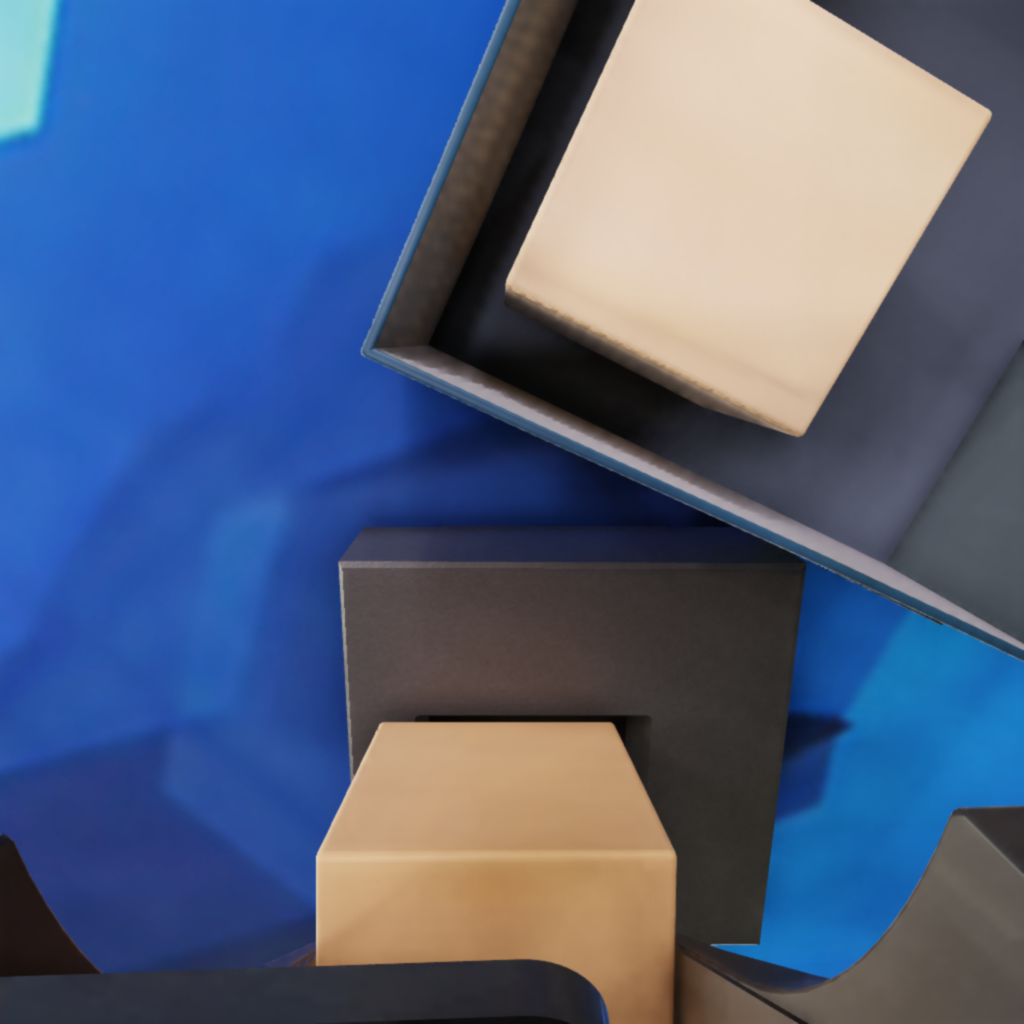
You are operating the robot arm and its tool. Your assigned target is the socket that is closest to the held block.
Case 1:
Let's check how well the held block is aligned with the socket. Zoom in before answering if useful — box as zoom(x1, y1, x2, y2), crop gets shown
zoom(110, 434, 700, 1024)
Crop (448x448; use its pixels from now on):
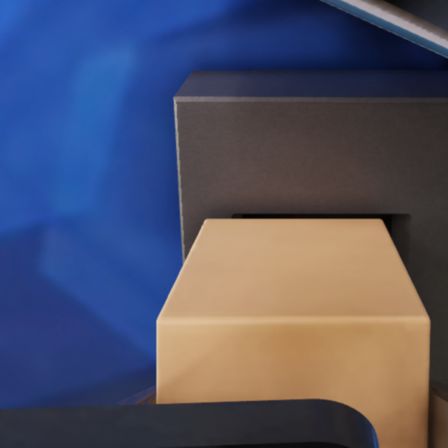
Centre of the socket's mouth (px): (320, 292)

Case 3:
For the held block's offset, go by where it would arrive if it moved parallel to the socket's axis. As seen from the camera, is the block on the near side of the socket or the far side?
near

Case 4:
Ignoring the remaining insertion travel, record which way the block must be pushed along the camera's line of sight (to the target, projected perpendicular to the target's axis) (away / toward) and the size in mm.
Away, 4 mm
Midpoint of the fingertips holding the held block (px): (288, 387)
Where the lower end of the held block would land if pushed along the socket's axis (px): (293, 284)
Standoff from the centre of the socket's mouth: 11 mm

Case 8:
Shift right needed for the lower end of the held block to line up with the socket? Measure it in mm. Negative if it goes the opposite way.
9

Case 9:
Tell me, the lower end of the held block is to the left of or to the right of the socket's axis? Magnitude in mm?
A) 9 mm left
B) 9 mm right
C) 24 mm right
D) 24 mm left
A
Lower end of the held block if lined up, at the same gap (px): (321, 315)

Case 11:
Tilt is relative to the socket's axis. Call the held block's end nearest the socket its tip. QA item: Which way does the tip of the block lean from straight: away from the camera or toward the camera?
The tip leans 11.5° away from the camera.

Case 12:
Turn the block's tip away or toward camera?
toward
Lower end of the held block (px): (293, 306)

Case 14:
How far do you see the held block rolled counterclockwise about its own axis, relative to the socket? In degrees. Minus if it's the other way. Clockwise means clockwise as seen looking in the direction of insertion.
-0.1

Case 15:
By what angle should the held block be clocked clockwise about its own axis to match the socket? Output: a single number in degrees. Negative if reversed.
-0.1

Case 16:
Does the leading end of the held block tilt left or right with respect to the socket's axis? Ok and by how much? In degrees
0.6° left
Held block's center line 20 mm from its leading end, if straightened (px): (293, 355)
